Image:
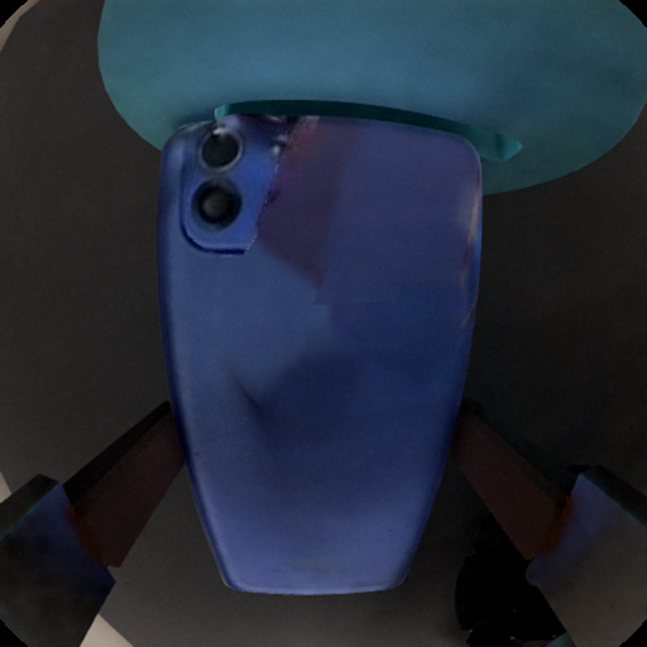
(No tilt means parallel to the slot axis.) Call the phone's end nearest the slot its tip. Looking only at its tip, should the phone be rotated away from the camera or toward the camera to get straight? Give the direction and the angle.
Away from the camera, 7.6°
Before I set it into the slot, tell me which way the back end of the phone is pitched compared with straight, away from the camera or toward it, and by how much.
Away from the camera by 7.6°
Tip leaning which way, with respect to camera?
Toward the camera.
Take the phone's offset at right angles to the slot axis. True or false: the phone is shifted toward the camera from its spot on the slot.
True
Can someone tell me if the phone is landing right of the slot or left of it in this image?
It's landing left of it.
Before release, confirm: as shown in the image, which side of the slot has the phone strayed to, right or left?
Left
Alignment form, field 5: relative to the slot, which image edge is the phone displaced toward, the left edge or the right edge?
Left edge
